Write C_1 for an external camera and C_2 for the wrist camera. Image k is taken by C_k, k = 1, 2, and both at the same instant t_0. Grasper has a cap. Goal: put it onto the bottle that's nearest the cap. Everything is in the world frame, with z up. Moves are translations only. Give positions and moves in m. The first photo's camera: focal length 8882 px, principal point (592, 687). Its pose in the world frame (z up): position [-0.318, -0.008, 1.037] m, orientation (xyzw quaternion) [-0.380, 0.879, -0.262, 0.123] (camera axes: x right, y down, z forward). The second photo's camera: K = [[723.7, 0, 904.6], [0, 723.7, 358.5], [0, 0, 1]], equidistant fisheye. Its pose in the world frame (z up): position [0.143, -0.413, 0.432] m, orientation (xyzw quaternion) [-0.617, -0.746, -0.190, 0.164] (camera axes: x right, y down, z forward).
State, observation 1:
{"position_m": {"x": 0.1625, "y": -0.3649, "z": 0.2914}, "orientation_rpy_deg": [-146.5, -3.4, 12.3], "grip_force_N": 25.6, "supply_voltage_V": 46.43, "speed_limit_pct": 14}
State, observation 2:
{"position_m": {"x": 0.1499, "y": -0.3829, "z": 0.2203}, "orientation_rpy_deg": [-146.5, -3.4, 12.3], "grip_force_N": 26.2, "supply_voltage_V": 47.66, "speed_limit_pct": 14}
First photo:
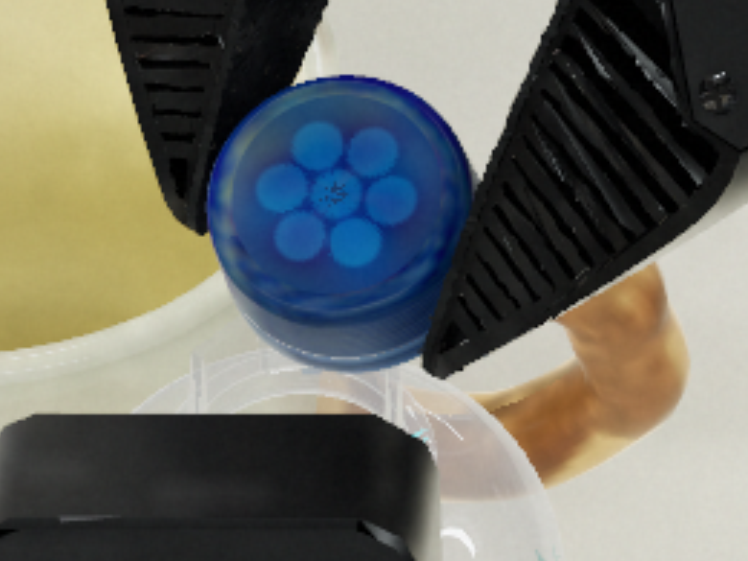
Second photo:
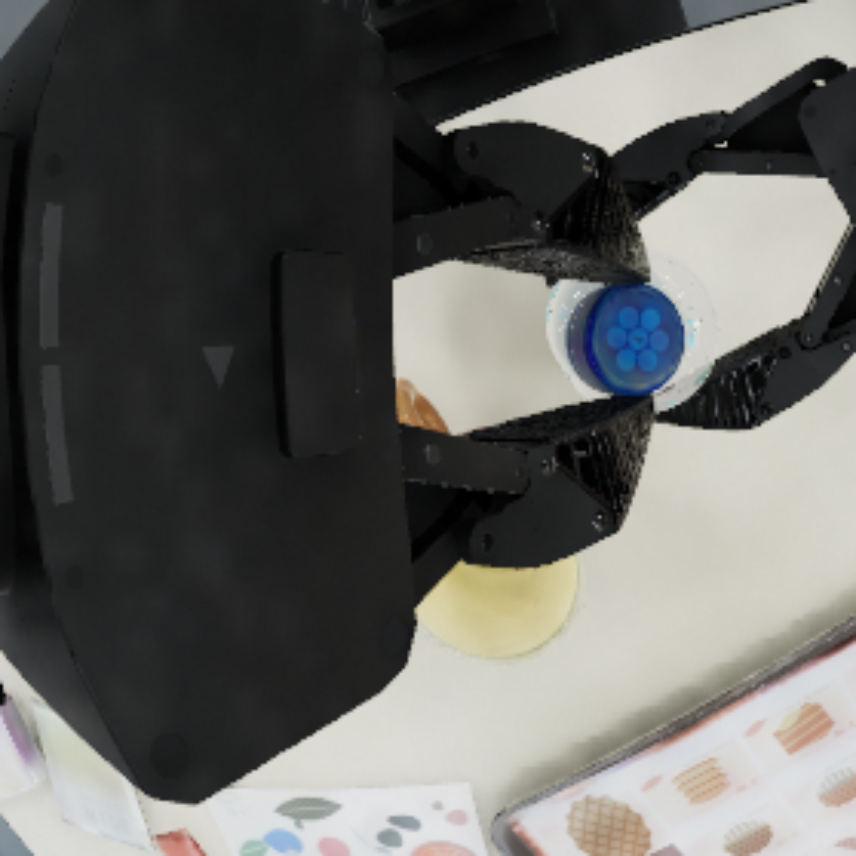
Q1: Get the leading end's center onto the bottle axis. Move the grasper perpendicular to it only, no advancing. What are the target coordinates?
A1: {"x": 0.1477, "y": -0.3699, "z": 0.2203}
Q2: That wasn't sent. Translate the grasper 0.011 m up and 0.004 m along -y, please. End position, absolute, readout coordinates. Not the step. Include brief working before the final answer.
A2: Now at {"x": 0.1499, "y": -0.3829, "z": 0.2203}
Move by {"x": 0.0000, "y": -0.0040, "z": 0.0110}
x: 0.1499 + 0.0000 = 0.1499
y: -0.3829 - 0.0040 = -0.3869
z: 0.2203 + 0.0110 = 0.2313
So: {"x": 0.1499, "y": -0.3869, "z": 0.2313}
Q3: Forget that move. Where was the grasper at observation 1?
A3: {"x": 0.1625, "y": -0.3649, "z": 0.2914}
